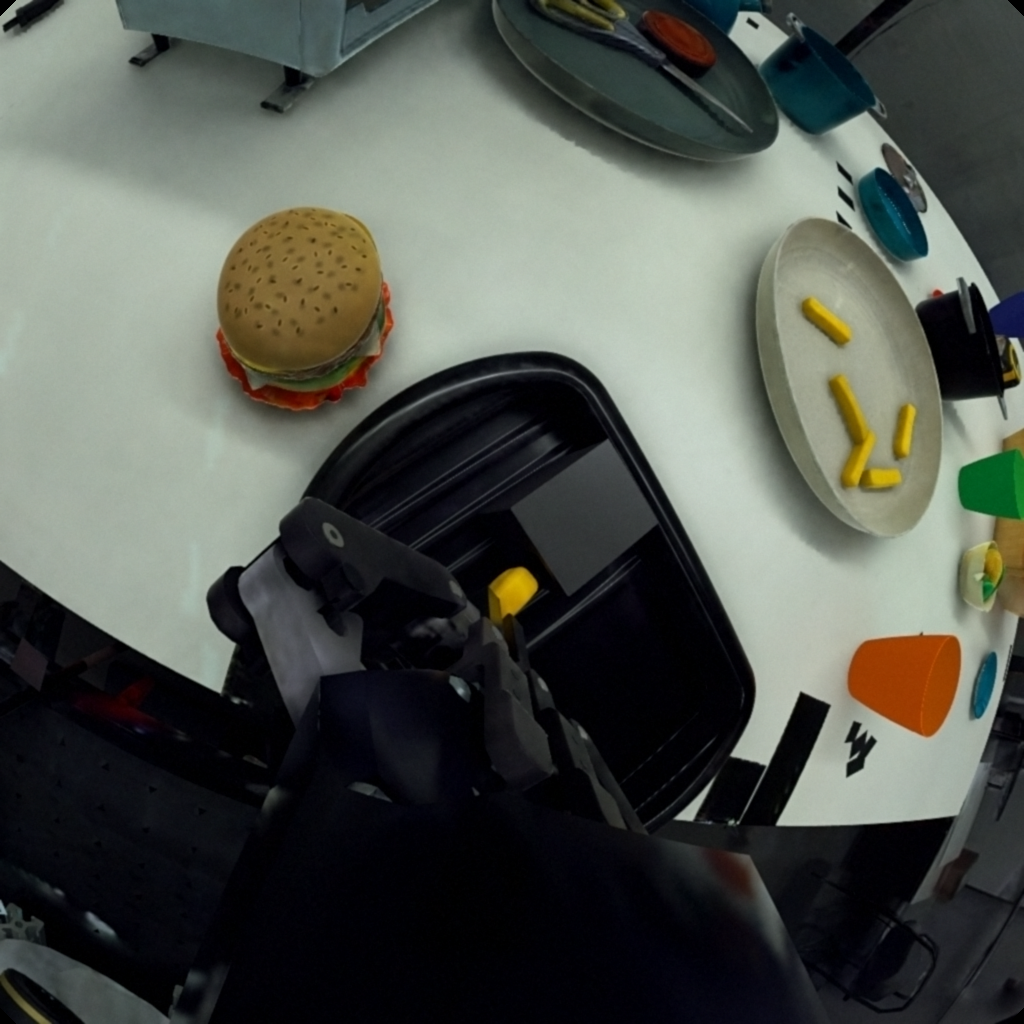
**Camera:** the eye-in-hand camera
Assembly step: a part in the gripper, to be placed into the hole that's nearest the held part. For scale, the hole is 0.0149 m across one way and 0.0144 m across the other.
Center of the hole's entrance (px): (538, 567)
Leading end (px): (527, 575)
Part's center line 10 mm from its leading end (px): (510, 593)
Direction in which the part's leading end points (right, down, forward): [0.65, -0.61, 0.45]
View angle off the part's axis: 67 degrees
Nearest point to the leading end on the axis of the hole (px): (527, 575)
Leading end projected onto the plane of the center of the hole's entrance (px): (538, 566)
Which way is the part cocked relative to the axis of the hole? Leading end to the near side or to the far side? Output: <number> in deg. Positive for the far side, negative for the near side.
11
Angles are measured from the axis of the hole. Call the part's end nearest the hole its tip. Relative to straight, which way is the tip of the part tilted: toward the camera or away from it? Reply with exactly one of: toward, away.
away
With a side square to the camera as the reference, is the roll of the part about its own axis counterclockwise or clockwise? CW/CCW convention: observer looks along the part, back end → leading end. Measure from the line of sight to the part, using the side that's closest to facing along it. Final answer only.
Clockwise
